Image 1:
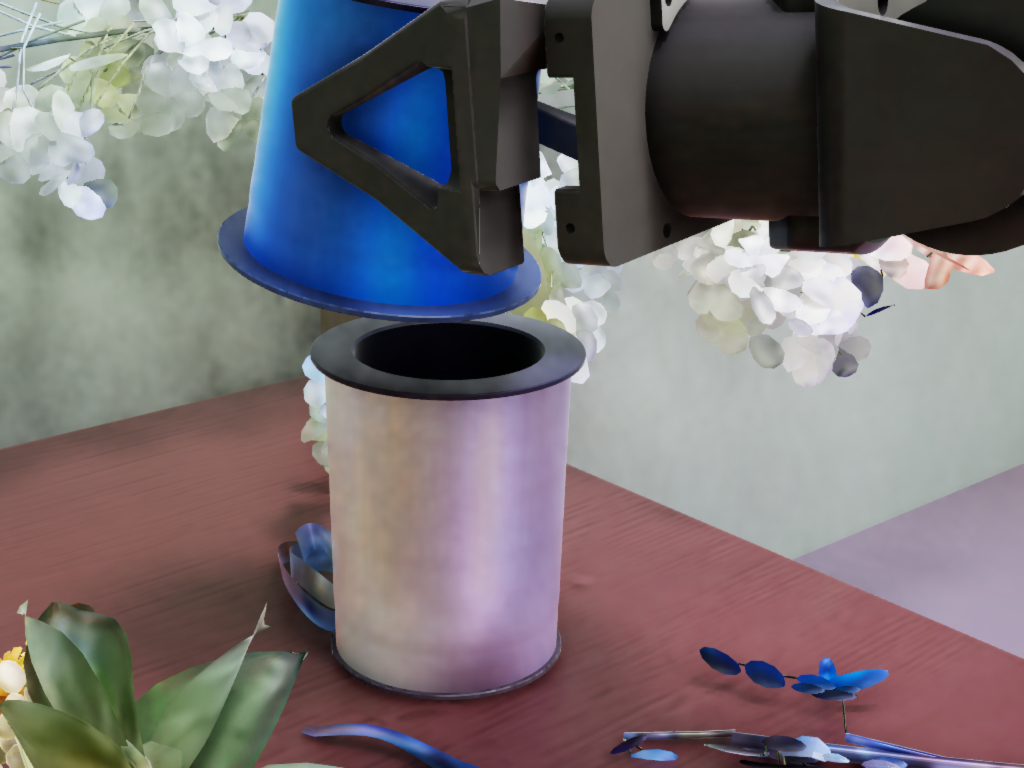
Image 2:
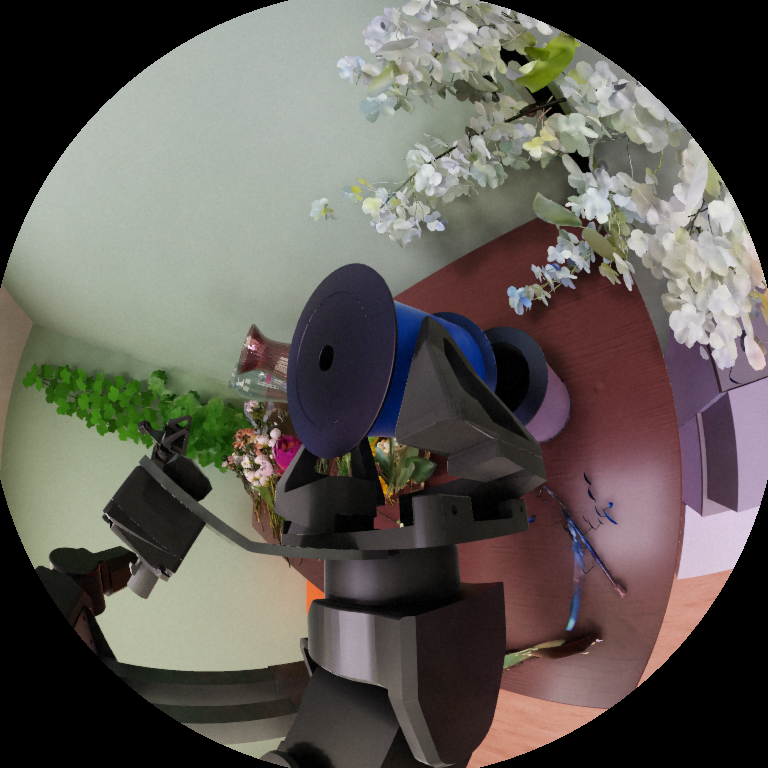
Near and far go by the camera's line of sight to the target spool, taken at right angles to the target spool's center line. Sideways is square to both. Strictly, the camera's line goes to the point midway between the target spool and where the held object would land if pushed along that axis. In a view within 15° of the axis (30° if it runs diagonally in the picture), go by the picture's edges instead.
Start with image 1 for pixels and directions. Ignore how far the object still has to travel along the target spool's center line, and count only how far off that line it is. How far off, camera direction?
18.6 mm too close to the camera.
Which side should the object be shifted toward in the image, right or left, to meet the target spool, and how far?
Right, 20.7 mm
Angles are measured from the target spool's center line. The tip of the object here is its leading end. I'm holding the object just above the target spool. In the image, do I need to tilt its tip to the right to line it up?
Yes
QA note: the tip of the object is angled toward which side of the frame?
Left
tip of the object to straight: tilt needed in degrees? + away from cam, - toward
-5°
